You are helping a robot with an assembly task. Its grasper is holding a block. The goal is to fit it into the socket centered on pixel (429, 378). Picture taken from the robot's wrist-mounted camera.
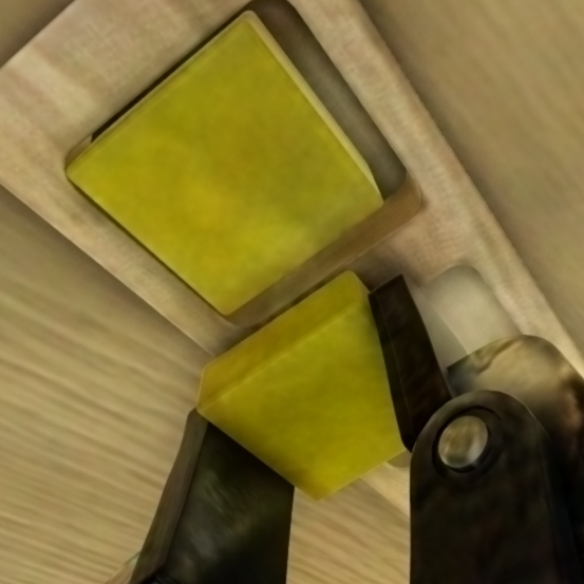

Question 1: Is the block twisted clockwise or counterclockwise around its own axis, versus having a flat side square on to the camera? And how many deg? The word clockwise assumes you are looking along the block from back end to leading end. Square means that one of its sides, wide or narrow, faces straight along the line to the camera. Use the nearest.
30.5 degrees counterclockwise
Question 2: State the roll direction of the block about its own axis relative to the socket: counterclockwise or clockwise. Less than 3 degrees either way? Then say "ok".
ok
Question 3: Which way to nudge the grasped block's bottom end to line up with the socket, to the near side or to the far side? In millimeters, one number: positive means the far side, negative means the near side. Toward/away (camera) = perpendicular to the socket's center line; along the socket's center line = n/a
10.3
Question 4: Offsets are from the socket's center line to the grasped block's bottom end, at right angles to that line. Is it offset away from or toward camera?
Toward
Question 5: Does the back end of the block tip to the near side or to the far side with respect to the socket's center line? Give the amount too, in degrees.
0.4 degrees to the near side
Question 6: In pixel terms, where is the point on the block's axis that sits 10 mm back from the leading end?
[334, 412]
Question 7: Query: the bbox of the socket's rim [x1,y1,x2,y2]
[287, 255, 557, 474]
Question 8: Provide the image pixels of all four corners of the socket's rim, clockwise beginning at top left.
[287, 374], [468, 255], [557, 382], [399, 474]
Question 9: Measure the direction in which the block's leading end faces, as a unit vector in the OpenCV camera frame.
[-0.14, -0.50, 0.85]
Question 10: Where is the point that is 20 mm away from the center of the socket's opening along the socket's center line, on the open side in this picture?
[459, 461]
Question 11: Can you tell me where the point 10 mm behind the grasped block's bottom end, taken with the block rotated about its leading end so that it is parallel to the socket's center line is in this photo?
[333, 413]
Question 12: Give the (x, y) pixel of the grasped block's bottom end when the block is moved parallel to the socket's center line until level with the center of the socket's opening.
[327, 362]
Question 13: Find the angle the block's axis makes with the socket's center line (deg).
0.5
